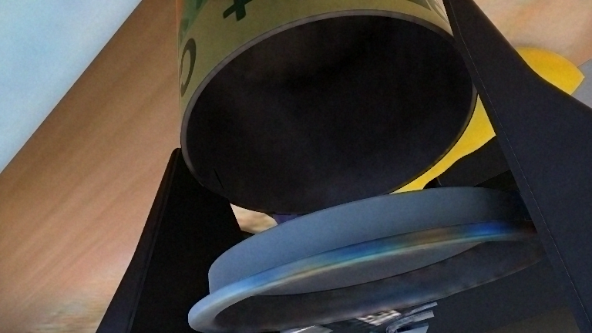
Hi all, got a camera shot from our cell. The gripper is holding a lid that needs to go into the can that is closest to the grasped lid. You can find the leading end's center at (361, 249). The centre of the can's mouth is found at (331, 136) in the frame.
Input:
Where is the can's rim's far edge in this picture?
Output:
(350, 205)
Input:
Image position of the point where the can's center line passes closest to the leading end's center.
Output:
(360, 241)
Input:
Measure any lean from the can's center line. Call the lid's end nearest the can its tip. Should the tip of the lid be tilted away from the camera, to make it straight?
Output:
Yes
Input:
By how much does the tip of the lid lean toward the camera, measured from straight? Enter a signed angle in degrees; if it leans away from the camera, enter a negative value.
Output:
12°
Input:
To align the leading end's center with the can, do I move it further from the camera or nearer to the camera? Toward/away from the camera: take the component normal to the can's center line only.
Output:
Nearer
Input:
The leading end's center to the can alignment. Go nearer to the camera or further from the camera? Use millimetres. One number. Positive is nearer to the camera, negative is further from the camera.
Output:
3.5
